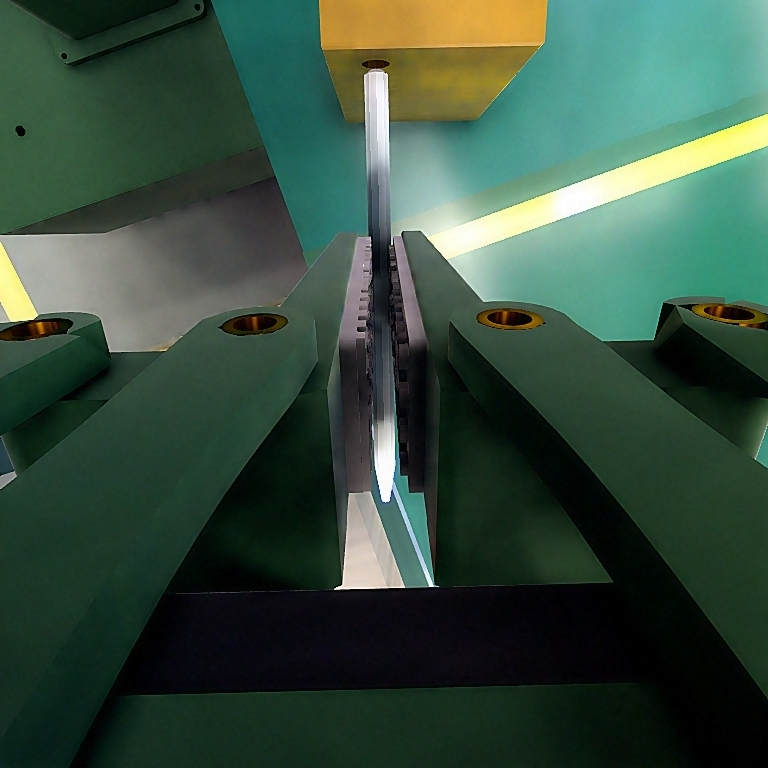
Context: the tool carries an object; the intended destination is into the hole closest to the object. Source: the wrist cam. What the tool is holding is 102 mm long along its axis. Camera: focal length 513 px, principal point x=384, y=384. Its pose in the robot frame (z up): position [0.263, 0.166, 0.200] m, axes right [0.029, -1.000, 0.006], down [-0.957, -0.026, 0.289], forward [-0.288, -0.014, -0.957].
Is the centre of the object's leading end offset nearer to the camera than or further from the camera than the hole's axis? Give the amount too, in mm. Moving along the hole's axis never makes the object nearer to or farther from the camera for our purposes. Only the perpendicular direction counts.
nearer, 4.2 mm
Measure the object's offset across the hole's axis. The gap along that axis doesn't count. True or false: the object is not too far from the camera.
True
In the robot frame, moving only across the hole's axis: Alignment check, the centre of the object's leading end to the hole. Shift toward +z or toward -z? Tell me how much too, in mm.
-z, 4.2 mm
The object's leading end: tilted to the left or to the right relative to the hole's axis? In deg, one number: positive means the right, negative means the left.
0
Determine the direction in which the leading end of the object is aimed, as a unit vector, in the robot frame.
[0.99, 0.05, -0.09]
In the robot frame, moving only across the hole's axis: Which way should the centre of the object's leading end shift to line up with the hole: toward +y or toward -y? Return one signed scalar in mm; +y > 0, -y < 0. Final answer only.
0.0
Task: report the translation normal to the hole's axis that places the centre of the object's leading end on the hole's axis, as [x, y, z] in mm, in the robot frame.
[0.0, 0.0, -4.2]
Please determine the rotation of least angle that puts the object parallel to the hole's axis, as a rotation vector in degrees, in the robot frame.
[0, -5, 0]
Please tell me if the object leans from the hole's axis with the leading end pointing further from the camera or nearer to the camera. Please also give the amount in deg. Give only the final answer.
further, 5°
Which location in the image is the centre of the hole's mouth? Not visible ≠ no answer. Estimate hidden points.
x=375, y=64
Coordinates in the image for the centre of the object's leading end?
x=375, y=71
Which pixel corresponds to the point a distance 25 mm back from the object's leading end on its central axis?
x=378, y=189
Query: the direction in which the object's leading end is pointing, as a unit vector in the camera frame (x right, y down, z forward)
[-0.02, -0.98, -0.20]
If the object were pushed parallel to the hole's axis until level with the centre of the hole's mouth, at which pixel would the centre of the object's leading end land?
x=375, y=58
